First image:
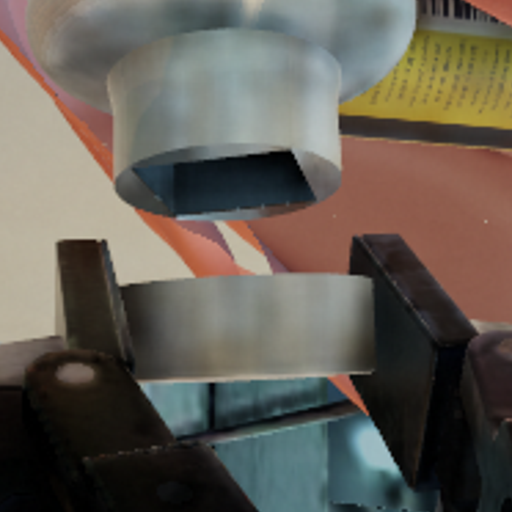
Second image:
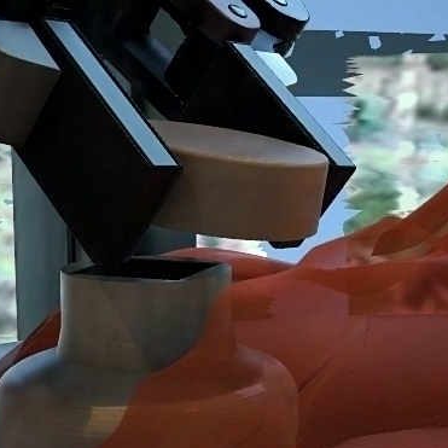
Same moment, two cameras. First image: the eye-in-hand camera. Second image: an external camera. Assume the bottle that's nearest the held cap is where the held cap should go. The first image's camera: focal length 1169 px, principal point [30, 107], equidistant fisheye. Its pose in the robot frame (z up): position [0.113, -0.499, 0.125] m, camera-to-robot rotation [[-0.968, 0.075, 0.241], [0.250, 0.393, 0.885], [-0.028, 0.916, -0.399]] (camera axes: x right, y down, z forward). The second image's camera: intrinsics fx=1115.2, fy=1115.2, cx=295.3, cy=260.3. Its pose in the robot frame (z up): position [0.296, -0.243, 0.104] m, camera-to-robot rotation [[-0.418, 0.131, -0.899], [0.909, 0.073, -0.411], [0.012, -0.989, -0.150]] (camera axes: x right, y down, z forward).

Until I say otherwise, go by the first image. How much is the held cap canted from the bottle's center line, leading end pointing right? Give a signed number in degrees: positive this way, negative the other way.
-1
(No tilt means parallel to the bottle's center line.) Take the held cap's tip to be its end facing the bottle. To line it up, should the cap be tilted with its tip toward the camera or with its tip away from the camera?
Tilt it 10° with its tip away from the camera.
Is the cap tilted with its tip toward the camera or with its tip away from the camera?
It's tilted 10° with its tip toward the camera.
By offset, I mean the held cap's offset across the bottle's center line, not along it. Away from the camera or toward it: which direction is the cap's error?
Away from the camera.
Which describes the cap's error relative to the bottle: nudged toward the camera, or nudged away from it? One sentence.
It's nudged away from the camera.
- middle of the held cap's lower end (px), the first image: [234, 288]
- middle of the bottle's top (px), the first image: [228, 185]
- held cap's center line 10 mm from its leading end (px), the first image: [237, 359]
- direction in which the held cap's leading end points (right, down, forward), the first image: [-0.01, -0.97, 0.24]
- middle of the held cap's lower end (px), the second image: [207, 212]
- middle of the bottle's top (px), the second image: [147, 268]
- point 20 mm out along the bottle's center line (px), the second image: [146, 157]
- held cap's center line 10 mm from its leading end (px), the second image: [215, 156]
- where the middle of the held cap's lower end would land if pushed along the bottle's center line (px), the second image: [207, 274]
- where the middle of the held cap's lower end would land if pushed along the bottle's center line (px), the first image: [232, 215]
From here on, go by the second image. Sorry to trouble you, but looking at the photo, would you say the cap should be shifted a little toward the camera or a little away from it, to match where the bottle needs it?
away
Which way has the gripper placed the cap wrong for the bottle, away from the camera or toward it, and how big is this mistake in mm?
Toward the camera, 7.1 mm.
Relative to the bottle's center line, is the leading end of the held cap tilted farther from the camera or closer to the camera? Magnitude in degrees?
farther, 5°
